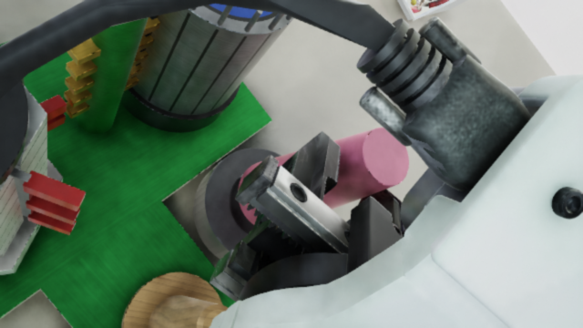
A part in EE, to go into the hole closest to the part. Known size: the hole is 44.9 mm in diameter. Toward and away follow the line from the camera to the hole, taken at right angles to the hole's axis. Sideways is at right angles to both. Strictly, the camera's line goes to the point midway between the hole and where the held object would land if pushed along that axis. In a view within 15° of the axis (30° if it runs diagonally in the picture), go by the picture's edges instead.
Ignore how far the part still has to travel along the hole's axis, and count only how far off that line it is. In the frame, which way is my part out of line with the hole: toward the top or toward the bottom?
top
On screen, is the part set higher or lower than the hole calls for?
higher
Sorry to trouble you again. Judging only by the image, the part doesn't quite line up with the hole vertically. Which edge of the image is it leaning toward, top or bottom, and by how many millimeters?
Top, 2.2 mm
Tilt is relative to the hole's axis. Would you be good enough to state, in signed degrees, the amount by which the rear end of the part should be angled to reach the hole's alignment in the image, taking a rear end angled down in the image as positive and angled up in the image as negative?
-5°
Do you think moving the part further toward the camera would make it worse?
Yes
